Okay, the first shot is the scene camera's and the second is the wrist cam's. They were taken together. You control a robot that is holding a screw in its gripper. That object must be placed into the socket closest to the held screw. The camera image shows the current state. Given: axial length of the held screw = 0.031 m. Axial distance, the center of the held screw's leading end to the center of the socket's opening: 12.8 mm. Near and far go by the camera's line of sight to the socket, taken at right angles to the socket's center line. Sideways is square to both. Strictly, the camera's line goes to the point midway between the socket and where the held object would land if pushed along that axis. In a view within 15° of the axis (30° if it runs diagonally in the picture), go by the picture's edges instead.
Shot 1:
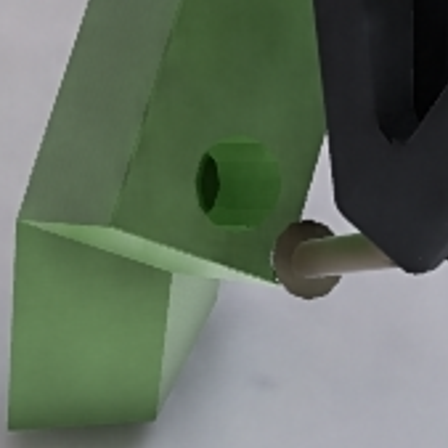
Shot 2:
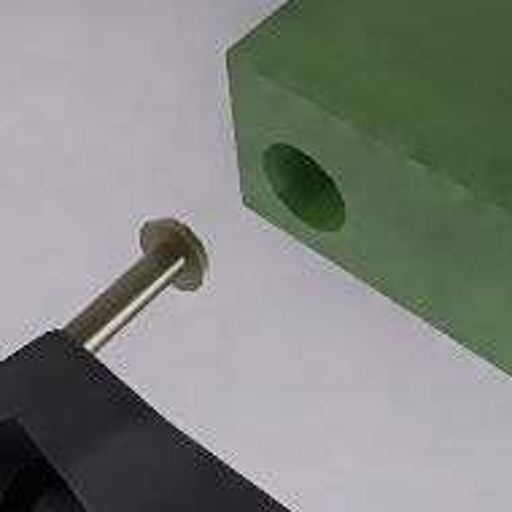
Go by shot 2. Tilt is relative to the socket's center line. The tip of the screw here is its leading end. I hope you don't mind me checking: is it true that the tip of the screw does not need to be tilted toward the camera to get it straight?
No
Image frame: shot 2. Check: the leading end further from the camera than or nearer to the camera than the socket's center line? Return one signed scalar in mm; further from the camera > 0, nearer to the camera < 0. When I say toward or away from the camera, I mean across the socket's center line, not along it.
9.0
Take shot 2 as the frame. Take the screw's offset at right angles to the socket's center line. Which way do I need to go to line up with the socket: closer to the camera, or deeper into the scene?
Closer to the camera.
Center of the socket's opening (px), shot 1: (238, 183)
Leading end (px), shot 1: (298, 260)
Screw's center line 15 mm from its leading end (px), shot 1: (352, 253)
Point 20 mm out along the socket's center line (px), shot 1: (313, 184)
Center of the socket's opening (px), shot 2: (303, 187)
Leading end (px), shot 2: (185, 243)
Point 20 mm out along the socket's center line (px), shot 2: (194, 289)
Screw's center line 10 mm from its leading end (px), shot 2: (134, 290)
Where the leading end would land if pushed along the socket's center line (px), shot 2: (252, 182)
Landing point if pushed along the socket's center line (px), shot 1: (251, 256)
